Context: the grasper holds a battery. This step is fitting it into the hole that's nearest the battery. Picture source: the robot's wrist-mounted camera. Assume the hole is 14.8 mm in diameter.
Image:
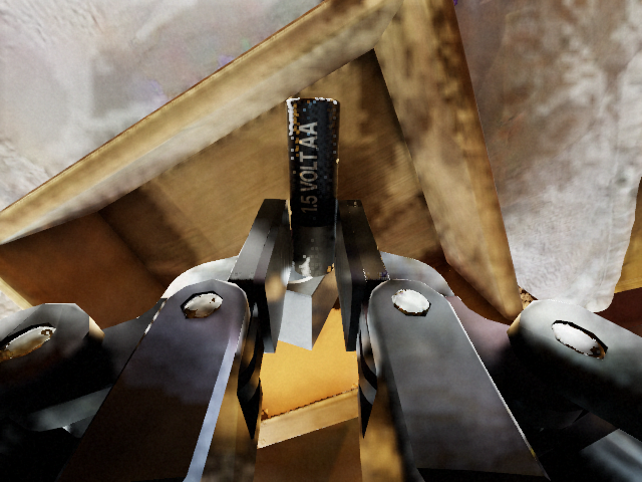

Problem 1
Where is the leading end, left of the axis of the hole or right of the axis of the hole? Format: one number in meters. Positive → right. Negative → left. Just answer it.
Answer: 0.0072
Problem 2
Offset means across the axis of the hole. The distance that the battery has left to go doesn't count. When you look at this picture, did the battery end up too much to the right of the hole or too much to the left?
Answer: right
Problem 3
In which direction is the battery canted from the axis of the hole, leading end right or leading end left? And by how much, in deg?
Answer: 0.4 degrees right
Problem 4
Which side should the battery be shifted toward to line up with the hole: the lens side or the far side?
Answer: the far side
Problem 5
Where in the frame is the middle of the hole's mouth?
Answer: (293, 268)
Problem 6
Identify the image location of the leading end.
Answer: (313, 269)
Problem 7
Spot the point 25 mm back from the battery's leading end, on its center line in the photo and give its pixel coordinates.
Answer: (313, 197)
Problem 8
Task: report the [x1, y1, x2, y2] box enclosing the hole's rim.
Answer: [272, 258, 313, 280]
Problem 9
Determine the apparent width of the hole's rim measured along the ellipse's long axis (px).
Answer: 41
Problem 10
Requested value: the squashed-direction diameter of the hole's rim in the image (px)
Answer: 22
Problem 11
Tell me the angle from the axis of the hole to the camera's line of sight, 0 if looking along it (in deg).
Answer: 57.9
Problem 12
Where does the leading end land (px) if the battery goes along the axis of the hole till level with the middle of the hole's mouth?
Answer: (313, 275)
